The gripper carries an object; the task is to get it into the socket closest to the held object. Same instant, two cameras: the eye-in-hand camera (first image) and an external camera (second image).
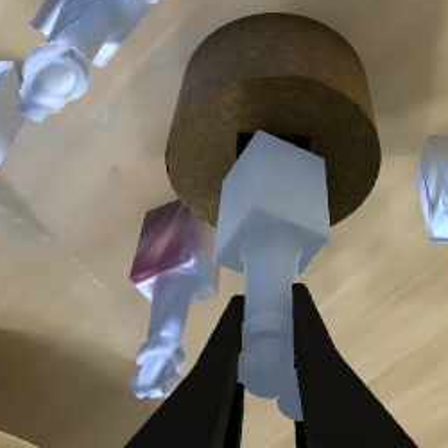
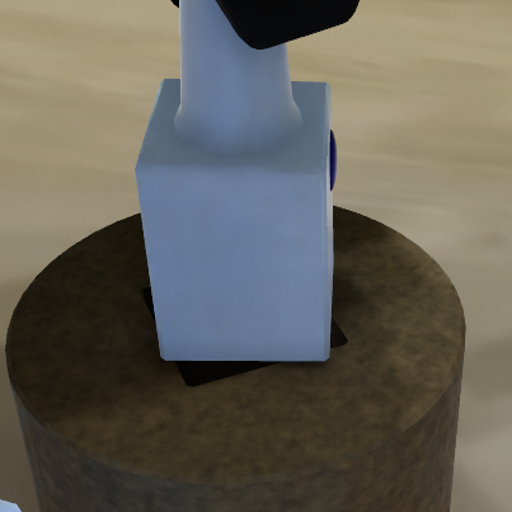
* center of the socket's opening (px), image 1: [274, 164]
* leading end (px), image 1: [273, 169]
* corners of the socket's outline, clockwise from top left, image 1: [237, 131], [317, 136], [309, 196], [232, 192]
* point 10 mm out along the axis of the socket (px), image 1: [273, 187]
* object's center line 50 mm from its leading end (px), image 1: [269, 304]
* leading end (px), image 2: [252, 311]
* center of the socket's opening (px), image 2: [242, 315]
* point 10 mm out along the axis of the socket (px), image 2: [238, 262]
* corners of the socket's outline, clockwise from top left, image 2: [138, 289], [288, 253], [350, 343], [187, 388]
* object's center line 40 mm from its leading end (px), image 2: [235, 73]
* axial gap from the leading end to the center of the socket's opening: 0.5 mm
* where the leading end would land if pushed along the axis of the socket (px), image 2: [252, 313]
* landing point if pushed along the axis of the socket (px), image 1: [273, 168]

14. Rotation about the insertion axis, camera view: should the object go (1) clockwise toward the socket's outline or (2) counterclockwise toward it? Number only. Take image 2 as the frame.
2

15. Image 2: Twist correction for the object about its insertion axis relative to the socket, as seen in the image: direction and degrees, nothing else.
counterclockwise 25°

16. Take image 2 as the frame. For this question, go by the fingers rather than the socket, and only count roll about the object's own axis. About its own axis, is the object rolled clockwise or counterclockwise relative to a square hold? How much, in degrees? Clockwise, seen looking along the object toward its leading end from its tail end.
clockwise, 30 degrees

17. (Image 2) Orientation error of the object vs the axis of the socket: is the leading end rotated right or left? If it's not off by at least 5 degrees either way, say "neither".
neither

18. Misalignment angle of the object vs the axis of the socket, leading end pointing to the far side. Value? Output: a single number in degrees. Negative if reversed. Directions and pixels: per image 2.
1

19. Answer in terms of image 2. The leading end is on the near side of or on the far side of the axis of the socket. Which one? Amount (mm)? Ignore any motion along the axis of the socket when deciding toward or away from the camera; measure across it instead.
far side, 0.3 mm
